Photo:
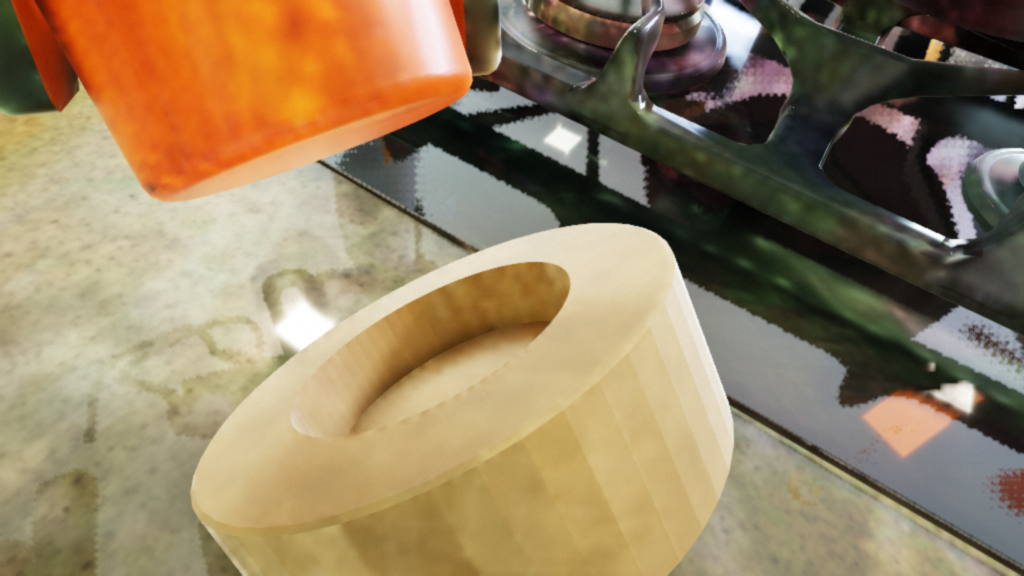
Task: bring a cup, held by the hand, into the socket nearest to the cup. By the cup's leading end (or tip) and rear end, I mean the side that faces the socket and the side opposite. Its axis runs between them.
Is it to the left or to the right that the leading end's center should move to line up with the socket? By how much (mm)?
0 mm
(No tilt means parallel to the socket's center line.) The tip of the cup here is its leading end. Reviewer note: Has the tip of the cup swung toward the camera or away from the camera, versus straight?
The tip has swung 4° toward the camera.
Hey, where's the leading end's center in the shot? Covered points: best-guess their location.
(325, 148)
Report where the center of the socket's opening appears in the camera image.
(430, 336)
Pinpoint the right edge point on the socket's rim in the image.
(559, 266)
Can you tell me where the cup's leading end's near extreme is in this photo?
(318, 133)
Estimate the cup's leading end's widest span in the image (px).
340
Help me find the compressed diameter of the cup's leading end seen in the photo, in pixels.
26
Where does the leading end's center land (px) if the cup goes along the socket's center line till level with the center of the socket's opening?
(428, 337)
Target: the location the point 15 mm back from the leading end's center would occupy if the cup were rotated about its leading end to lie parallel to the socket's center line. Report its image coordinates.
(273, 53)
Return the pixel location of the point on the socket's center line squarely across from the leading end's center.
(328, 147)
